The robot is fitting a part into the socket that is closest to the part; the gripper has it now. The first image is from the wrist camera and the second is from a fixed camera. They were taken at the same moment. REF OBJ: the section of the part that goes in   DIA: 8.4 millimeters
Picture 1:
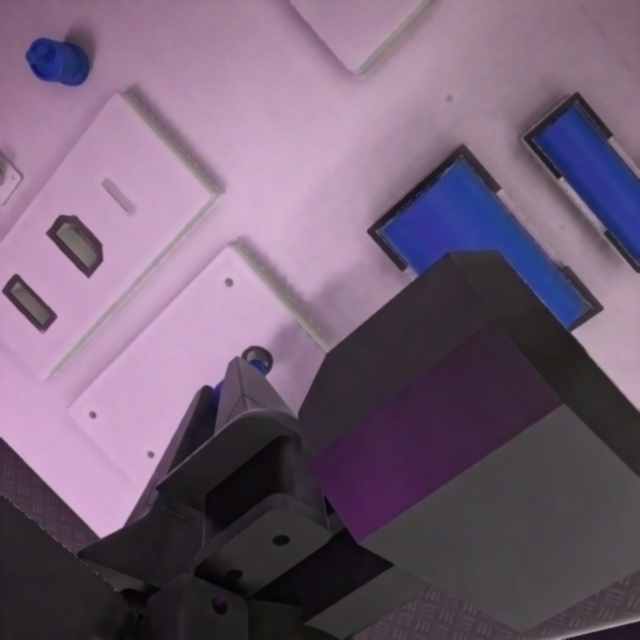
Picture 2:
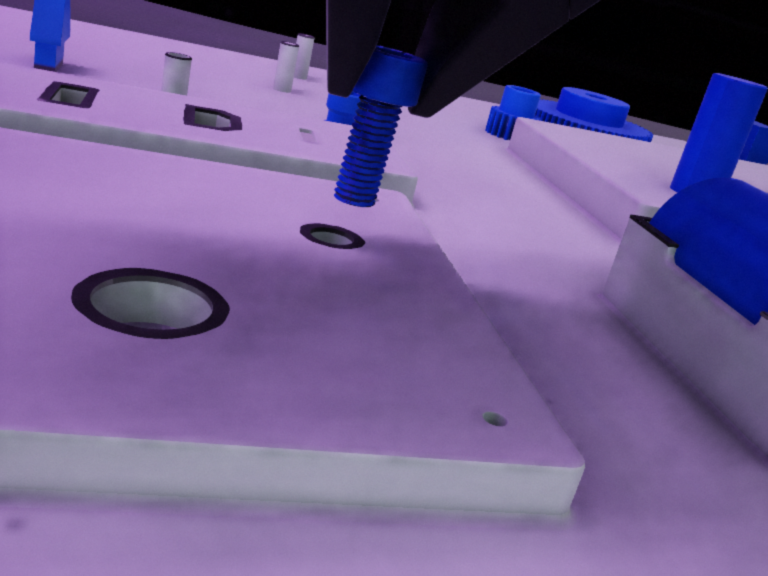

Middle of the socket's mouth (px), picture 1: (256, 361)
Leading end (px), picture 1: (256, 369)
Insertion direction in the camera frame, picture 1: [0.22, -0.30, 0.93]
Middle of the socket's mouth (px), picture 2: (332, 235)
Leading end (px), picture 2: (354, 199)
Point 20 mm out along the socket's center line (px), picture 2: (352, 137)
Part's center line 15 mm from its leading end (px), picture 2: (373, 123)
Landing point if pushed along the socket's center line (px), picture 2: (345, 240)
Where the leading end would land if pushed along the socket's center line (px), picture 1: (264, 360)
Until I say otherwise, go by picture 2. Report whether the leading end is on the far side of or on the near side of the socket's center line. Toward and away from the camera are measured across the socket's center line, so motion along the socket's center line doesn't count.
Near side
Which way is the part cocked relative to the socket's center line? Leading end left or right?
Left
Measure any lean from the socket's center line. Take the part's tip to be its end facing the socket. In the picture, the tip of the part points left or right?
left
